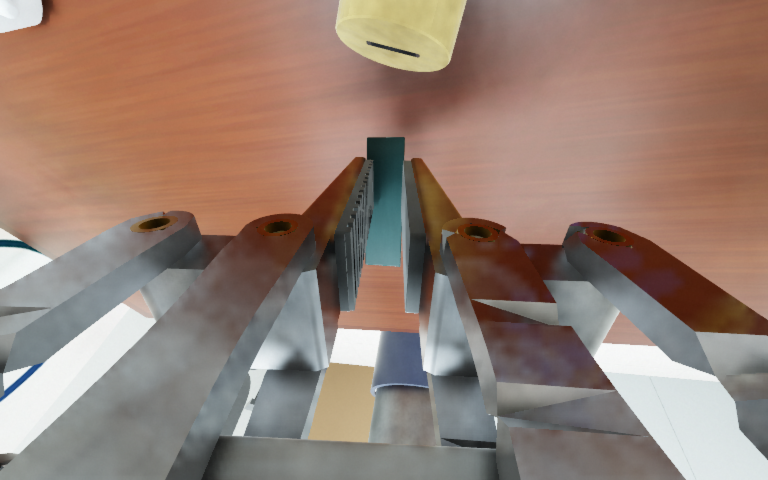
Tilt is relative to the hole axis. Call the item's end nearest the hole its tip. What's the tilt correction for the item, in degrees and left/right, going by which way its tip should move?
11.9° right
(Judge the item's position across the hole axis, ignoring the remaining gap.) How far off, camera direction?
4.3 mm too far from the camera.
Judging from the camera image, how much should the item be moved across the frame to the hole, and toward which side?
4.6 mm toward the left
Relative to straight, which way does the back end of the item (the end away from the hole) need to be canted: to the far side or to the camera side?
Far side
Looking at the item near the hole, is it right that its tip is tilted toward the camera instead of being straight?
No
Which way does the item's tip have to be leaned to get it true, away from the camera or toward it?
Toward
